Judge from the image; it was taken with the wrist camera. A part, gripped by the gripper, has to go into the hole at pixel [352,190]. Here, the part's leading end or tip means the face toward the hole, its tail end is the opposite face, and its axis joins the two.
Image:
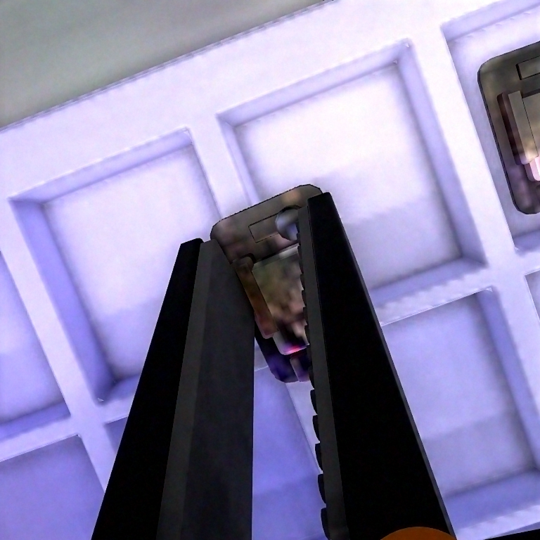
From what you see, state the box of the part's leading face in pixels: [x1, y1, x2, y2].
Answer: [204, 177, 388, 385]
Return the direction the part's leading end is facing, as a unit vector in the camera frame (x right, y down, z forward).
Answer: [0.12, -0.24, 0.96]
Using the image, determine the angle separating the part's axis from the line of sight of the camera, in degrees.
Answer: 16
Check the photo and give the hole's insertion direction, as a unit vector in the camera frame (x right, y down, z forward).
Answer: [0.05, -0.12, 0.99]
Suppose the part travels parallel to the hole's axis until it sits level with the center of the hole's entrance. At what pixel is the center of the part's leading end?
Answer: [297, 278]
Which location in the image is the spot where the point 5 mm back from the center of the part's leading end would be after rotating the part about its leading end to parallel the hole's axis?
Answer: [297, 290]
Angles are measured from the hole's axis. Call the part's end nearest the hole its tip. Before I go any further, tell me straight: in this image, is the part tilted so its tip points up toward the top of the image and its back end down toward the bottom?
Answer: Yes
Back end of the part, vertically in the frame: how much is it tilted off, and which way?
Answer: 7°, down
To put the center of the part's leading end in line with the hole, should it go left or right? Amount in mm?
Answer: 12.7 mm right
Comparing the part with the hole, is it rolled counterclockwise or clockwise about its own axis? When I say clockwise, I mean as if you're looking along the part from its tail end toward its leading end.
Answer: Counterclockwise
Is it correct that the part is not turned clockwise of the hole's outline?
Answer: Yes
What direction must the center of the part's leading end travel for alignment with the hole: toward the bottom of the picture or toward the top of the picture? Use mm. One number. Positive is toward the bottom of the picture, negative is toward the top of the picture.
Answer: -20.7
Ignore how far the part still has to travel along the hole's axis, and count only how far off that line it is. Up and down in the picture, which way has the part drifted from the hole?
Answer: Down
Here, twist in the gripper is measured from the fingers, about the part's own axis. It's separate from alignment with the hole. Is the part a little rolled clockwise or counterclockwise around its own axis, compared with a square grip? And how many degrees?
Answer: 4° counterclockwise
